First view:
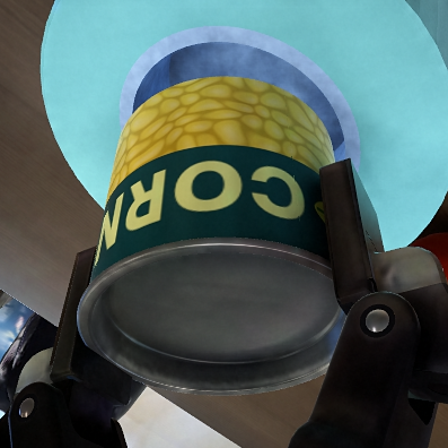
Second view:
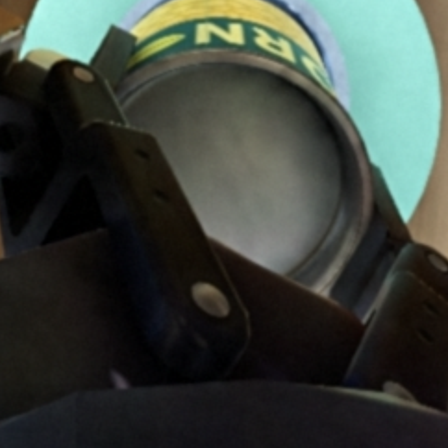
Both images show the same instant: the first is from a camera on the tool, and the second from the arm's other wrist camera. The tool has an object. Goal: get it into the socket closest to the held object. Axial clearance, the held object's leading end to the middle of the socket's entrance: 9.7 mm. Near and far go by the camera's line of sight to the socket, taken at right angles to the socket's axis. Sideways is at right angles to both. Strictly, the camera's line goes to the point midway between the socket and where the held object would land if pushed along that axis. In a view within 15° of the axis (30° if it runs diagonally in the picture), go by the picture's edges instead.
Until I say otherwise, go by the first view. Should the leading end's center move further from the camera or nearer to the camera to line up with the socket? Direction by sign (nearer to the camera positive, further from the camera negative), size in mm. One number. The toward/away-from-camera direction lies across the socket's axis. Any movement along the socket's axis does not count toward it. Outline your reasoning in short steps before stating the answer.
Leading end at [225, 167], socket at [235, 147]
Gap along the axis ≈ 9.7 mm
Pushed straight in, it lands at [234, 148]
Its miss has a component of 1.3 px further from the camera
Scale that way ≈ 2.54 px/mm
Offset = 1.3 / 2.54 = 0.5 mm
Answer: 0.5
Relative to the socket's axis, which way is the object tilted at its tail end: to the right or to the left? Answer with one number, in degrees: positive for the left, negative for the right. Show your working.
Leading end at [225, 167]
50 mm back along its center line: [225, 311]
If it were straight, that would be at [164, 294]
The difference has a component of 62.0 px to the right
At about 4.24 px/mm, that's 62.0 / 4.24 = 14.6 mm
Its tail end leans asin(14.6 / 50) = 17° that way, so its leading end points to the left
Answer: -17
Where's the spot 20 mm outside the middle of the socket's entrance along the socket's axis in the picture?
[215, 187]
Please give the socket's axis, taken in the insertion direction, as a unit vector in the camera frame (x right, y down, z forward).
[0.25, -0.67, 0.70]
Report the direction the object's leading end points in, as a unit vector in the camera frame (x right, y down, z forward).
[-0.03, -0.75, 0.66]
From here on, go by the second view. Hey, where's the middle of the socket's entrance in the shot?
[221, 92]
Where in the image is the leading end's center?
[217, 97]
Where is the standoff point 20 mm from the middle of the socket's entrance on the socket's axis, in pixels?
[215, 100]
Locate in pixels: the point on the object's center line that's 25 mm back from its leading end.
[217, 135]
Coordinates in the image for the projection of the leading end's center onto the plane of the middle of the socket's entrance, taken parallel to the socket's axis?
[220, 93]
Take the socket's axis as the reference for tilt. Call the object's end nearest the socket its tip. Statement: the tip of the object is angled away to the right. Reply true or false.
false
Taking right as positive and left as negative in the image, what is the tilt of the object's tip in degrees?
-5°
